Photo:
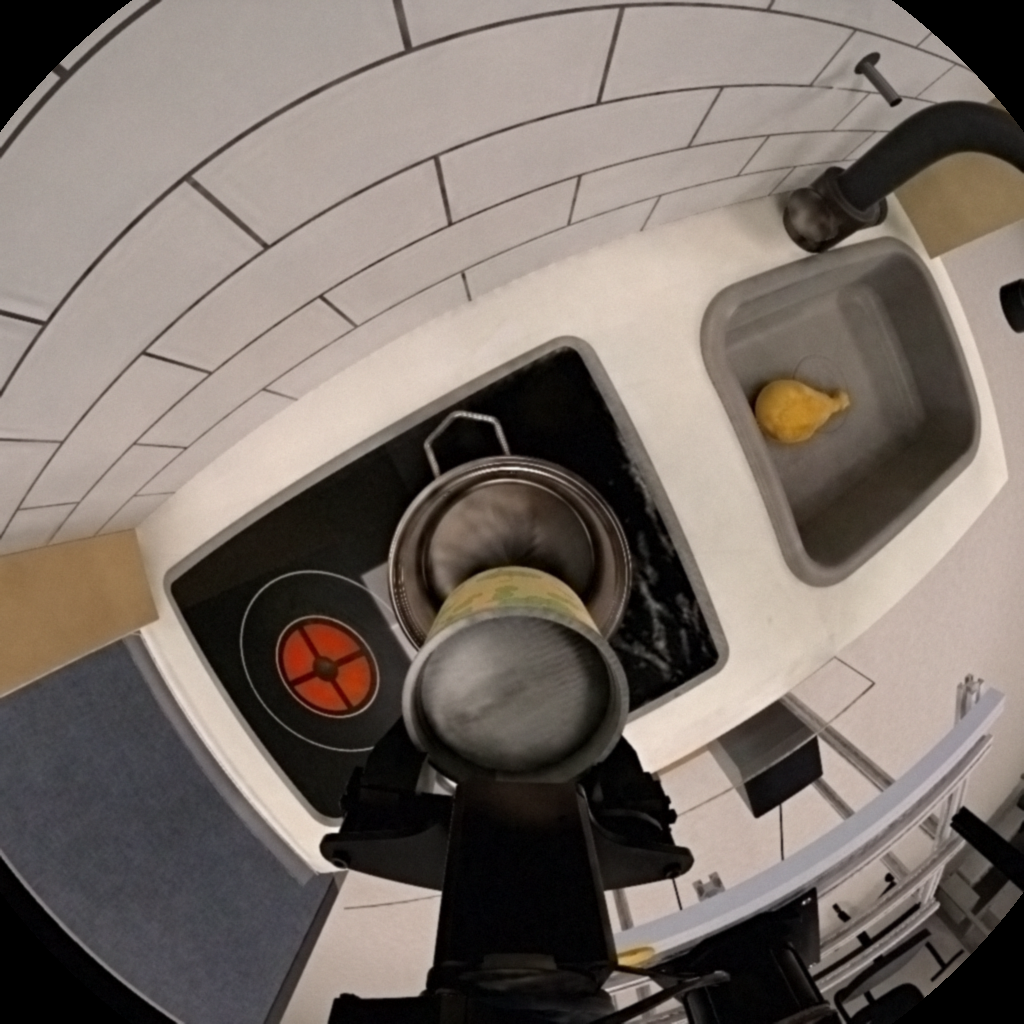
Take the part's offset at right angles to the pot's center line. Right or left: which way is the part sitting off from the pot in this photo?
right
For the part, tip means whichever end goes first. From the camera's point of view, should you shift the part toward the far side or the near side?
The near side
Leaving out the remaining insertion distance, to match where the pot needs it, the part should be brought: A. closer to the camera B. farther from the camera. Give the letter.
A
